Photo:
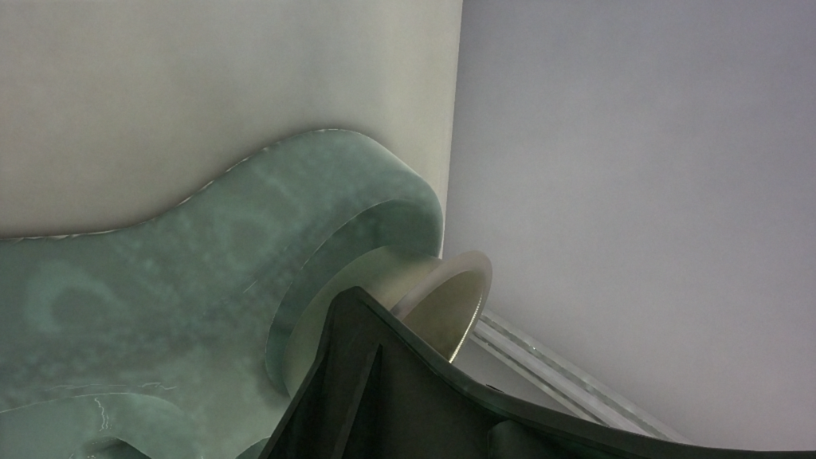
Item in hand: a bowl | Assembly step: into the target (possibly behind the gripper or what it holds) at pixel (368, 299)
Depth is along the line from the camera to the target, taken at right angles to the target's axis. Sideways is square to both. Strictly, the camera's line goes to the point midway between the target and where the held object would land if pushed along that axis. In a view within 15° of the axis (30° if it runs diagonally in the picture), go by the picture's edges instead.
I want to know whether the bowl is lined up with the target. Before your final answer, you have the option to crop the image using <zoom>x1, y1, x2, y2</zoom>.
<zoom>80, 79, 460, 459</zoom>
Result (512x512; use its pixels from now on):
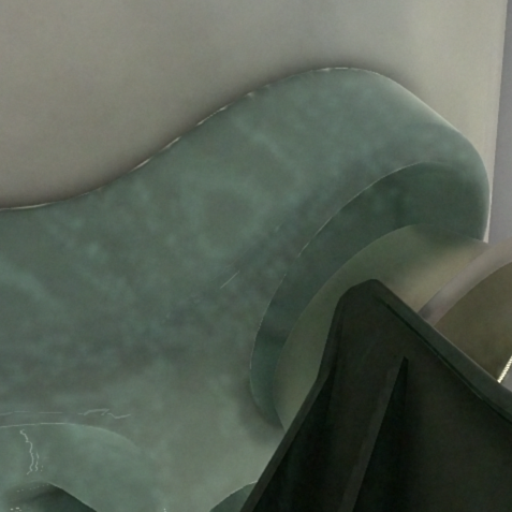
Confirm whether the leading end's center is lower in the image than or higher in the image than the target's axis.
Lower
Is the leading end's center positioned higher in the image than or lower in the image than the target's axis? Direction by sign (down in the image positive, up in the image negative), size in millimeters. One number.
11.4
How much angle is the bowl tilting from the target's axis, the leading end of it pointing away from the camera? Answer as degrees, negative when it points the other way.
-1.0
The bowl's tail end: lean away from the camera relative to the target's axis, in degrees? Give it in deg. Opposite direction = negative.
1.0
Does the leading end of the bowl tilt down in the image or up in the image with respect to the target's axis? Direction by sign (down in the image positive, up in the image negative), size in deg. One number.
-1.2
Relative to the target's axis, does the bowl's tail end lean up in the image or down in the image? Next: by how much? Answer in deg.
1.2 deg down
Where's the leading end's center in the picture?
(374, 322)
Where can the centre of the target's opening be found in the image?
(388, 297)
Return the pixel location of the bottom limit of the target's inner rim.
(285, 427)
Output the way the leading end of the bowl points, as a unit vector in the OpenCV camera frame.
[-0.74, -0.47, 0.49]
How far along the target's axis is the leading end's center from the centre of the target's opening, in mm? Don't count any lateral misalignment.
2.3 mm
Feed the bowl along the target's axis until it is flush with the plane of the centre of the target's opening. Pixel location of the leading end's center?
(370, 319)
